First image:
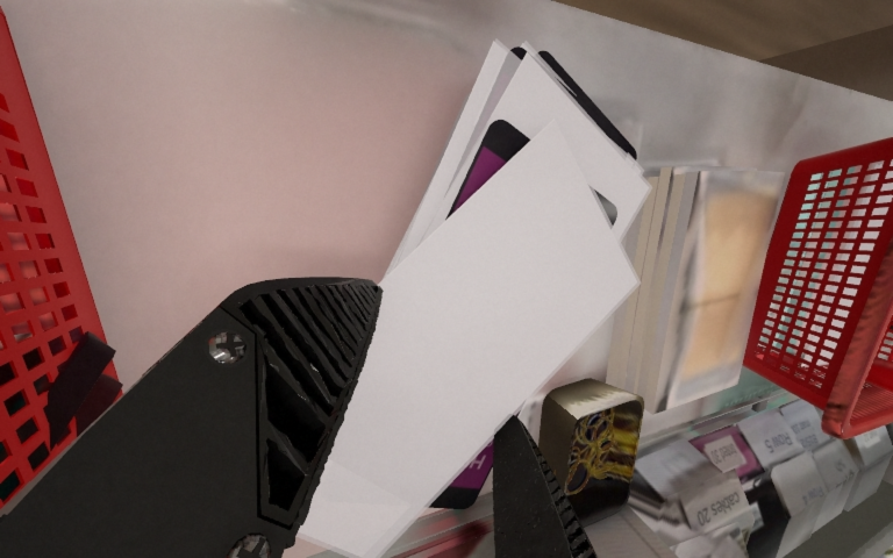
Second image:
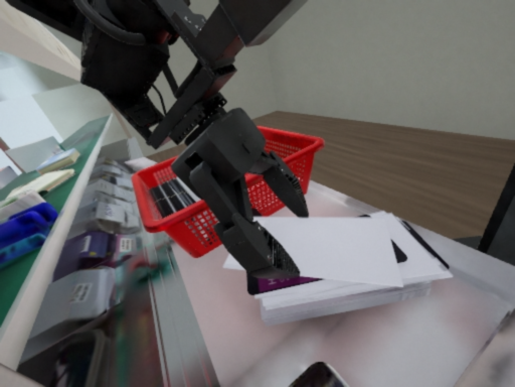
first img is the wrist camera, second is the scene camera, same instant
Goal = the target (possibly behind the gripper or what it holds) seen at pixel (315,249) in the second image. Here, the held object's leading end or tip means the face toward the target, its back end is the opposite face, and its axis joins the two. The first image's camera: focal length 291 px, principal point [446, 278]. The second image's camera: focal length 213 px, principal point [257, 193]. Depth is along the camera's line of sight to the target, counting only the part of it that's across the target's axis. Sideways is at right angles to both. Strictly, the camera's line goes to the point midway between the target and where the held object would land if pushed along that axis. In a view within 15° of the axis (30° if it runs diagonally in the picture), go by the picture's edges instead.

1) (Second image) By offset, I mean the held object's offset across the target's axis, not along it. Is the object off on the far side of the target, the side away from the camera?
Yes

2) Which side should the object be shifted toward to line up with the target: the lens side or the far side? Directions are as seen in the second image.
the lens side

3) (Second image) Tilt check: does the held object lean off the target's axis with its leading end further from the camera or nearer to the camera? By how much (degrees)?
1° further

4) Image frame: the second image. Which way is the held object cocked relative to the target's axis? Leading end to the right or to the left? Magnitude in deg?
1° right

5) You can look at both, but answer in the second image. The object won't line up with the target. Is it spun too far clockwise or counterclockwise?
It's spun 22° too far clockwise.

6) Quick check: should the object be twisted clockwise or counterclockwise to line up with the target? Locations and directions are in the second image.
counterclockwise
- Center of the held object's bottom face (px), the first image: [454, 359]
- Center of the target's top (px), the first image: [481, 343]
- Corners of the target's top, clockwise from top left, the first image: [495, 111], [622, 209], [471, 510], [314, 501]
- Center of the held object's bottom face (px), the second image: [304, 243]
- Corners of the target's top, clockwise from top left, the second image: [244, 242], [368, 213], [411, 260], [247, 296]
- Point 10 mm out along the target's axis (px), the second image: [314, 243]
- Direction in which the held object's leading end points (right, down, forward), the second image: [0.23, 0.82, 0.52]
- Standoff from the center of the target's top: 3 mm
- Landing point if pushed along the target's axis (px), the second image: [304, 244]
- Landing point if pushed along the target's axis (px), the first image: [451, 355]
